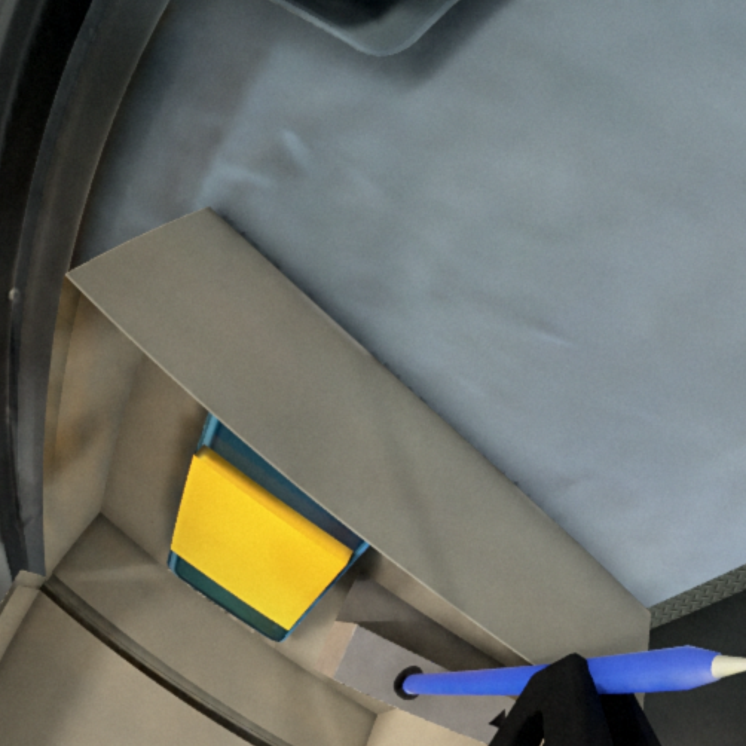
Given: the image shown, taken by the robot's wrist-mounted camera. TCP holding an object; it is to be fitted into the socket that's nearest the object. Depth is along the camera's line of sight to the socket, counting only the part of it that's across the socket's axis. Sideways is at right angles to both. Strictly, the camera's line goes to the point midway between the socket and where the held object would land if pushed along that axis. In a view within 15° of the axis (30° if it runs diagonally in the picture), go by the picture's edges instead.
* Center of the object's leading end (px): x=409, y=684
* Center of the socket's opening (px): x=409, y=682
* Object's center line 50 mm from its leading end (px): x=474, y=682
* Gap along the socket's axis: 10.3 mm
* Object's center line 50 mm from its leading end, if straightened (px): x=472, y=705
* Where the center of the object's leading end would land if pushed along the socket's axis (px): x=399, y=680
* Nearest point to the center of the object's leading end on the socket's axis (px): x=419, y=685
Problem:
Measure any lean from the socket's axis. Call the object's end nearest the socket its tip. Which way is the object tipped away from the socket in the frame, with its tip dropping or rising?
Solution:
dropping
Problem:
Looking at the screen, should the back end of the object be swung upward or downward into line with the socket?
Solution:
downward
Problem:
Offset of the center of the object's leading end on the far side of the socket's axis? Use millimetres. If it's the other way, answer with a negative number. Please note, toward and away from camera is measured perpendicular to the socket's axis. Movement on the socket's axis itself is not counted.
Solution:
-4.1
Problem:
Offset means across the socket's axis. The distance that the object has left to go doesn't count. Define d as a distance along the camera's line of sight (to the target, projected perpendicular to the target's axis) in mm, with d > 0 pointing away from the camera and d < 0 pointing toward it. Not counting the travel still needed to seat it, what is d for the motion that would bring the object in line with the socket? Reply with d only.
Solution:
4.1
